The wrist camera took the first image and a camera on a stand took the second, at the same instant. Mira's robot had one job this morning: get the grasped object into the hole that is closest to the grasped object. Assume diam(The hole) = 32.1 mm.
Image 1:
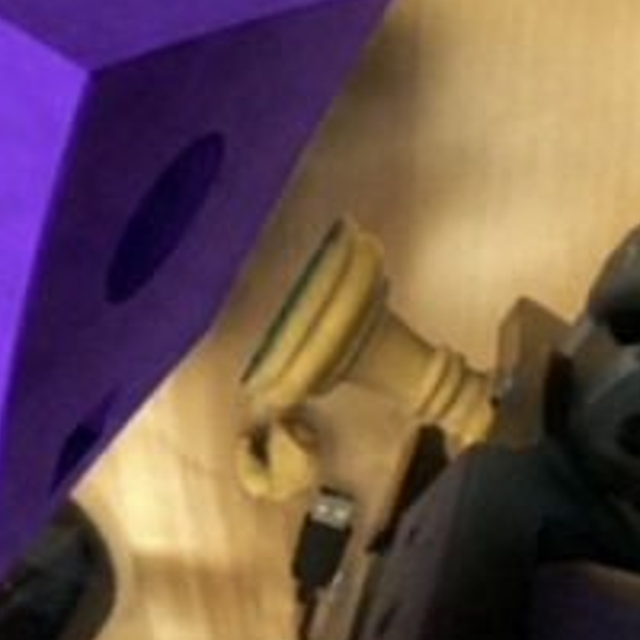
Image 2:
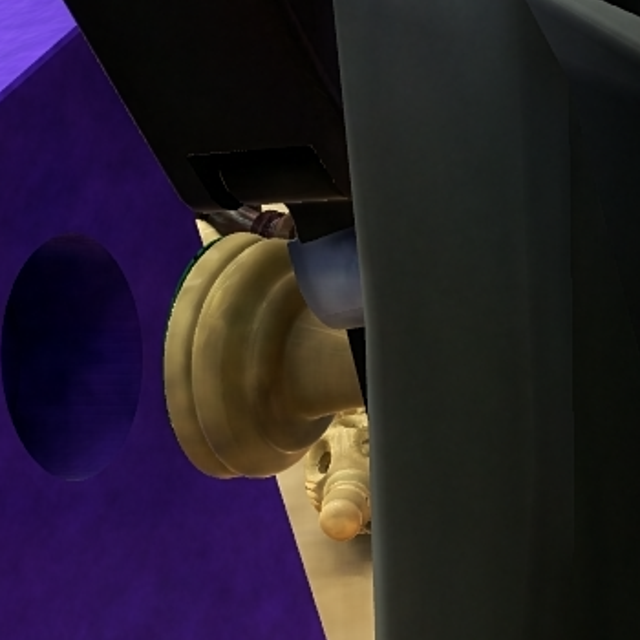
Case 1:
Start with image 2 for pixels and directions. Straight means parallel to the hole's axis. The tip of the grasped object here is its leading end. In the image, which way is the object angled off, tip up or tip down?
Tip up
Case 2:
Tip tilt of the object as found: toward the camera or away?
As found, the tip is tilted 2° toward the camera.
